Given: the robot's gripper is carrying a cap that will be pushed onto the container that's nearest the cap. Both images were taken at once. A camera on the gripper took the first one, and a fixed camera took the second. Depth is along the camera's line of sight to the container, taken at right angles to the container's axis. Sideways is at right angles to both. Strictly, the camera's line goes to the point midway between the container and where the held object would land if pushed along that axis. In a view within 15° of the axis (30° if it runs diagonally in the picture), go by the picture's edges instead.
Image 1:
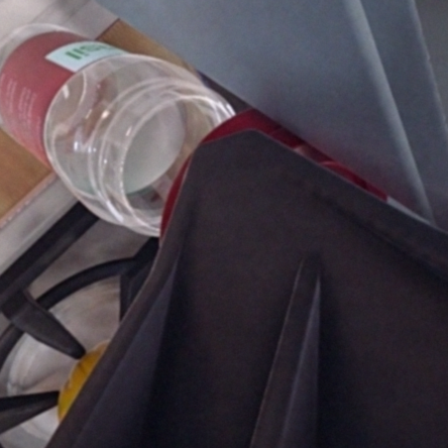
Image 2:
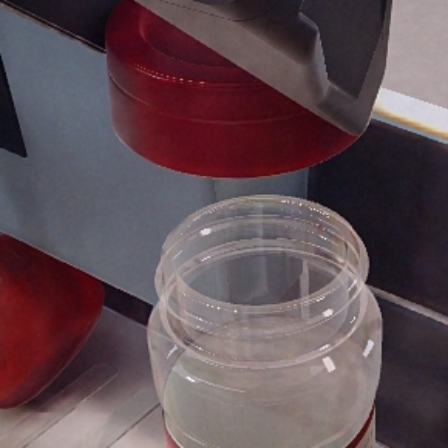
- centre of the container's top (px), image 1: [184, 167]
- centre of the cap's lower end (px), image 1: [254, 212]
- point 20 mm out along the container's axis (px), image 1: [232, 195]
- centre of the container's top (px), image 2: [260, 249]
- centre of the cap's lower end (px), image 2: [242, 108]
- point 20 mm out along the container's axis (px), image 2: [255, 157]
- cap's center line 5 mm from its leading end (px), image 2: [240, 82]
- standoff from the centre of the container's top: 30 mm
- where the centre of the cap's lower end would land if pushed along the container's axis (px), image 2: [250, 249]
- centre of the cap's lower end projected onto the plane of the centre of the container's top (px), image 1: [177, 167]
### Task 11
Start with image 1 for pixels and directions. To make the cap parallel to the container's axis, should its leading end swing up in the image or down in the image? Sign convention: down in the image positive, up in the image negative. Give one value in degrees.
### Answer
0
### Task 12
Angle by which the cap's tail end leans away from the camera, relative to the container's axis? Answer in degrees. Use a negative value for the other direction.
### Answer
1
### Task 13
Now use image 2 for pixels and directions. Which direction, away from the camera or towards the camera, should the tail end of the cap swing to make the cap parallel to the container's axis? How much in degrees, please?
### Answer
0°
